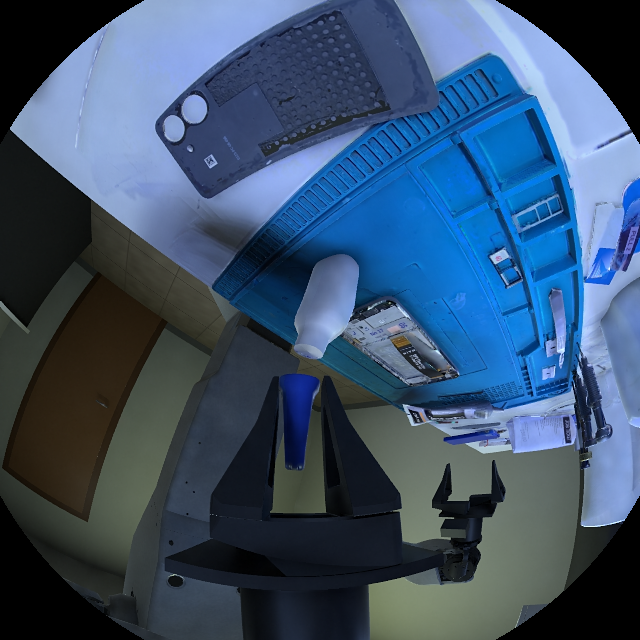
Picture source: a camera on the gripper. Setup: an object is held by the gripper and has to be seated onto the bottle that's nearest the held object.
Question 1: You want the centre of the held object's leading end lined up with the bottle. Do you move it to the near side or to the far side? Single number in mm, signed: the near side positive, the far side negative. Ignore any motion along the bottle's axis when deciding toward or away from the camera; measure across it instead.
0
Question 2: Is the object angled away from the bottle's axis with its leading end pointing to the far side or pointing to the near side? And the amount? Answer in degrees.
Near side, 2.4 degrees
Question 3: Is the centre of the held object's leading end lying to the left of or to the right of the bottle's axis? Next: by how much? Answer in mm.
0 mm
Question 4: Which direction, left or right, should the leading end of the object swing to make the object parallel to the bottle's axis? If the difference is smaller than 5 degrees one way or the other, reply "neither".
Right
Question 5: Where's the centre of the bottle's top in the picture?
(308, 351)
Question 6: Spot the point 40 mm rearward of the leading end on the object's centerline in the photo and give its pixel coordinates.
(294, 452)
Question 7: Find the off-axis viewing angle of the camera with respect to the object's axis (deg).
72.2 degrees
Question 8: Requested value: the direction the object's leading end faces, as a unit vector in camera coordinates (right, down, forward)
[0.04, -0.85, 0.53]
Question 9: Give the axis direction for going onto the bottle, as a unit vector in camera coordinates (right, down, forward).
[0.22, -0.79, 0.57]
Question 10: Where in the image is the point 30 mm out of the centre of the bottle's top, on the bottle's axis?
(294, 399)
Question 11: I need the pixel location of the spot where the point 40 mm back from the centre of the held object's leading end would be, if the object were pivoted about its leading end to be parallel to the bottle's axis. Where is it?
(280, 449)
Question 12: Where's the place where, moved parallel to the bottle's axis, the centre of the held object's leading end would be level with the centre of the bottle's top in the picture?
(307, 351)
